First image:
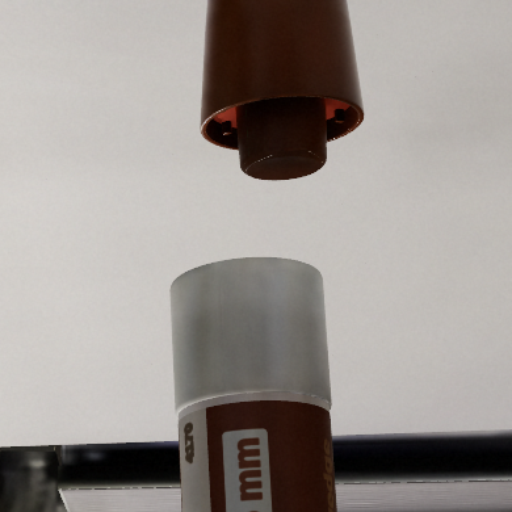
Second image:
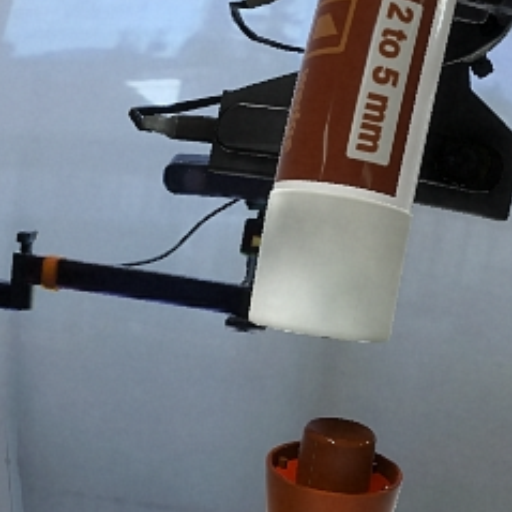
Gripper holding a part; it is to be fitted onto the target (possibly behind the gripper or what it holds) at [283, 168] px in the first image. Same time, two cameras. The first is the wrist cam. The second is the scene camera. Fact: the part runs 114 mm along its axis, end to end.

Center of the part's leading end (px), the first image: (245, 282)
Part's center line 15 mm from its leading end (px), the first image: (252, 404)
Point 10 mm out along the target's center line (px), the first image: (287, 250)
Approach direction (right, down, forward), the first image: [-0.01, -0.99, 0.15]
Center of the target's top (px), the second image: (340, 428)
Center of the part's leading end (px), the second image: (318, 330)
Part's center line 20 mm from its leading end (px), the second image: (347, 172)
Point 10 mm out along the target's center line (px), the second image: (352, 355)
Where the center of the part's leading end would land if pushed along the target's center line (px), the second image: (304, 429)
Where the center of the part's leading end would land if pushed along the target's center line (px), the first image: (240, 176)
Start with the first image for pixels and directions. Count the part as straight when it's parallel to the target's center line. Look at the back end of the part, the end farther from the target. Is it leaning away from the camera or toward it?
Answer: Toward it
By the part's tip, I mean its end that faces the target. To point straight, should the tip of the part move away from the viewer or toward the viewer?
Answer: toward
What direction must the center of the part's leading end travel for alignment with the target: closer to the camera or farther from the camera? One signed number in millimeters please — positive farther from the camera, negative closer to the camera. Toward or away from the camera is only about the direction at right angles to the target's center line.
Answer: -1.7
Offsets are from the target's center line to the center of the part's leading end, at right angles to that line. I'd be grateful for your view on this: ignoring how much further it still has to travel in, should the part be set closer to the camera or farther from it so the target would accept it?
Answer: closer
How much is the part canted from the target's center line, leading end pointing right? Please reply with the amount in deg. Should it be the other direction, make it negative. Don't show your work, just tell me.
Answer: -1
